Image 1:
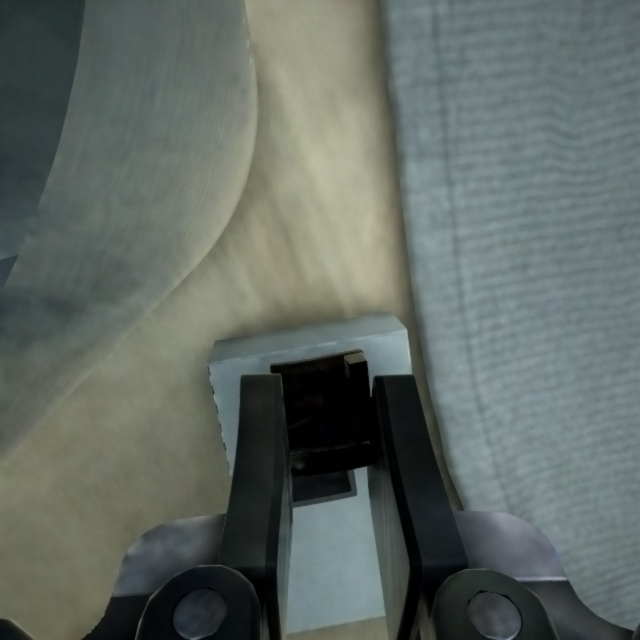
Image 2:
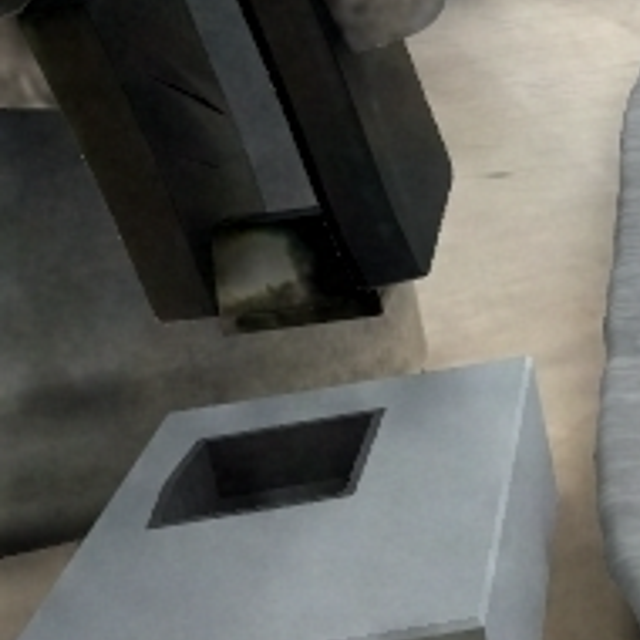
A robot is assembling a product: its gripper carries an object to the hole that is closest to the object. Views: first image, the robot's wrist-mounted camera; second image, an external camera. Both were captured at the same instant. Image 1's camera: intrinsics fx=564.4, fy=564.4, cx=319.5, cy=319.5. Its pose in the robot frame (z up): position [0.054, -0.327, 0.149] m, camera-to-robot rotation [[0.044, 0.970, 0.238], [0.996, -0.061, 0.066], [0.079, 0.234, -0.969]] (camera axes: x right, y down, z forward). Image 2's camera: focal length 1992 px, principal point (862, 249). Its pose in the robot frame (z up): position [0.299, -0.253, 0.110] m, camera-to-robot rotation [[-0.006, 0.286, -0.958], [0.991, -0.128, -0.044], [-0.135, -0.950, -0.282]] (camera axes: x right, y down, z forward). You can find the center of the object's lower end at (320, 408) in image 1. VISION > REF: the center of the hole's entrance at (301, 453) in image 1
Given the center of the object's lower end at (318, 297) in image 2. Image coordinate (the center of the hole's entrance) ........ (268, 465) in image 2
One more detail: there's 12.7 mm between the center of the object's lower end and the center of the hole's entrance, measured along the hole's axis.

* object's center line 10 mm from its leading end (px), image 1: (326, 430)
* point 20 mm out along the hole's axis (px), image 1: (306, 505)
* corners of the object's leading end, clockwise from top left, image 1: (265, 361), (361, 347), (372, 452), (281, 466)
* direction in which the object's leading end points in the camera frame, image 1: [-0.10, -0.23, 0.97]
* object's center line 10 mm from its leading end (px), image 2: (300, 209)
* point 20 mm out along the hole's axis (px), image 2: (224, 281)
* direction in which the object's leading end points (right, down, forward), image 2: [0.12, 0.95, 0.28]
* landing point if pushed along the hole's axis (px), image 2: (342, 407)
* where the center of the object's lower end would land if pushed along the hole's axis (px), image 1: (315, 384)
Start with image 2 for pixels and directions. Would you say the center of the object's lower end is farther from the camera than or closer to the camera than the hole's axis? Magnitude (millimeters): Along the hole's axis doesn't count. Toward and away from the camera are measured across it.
farther, 13.1 mm
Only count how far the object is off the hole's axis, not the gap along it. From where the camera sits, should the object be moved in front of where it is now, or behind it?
in front
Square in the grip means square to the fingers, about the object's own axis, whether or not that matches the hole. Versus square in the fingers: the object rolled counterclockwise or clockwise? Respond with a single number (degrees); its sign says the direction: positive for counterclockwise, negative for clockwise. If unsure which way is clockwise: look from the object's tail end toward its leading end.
6
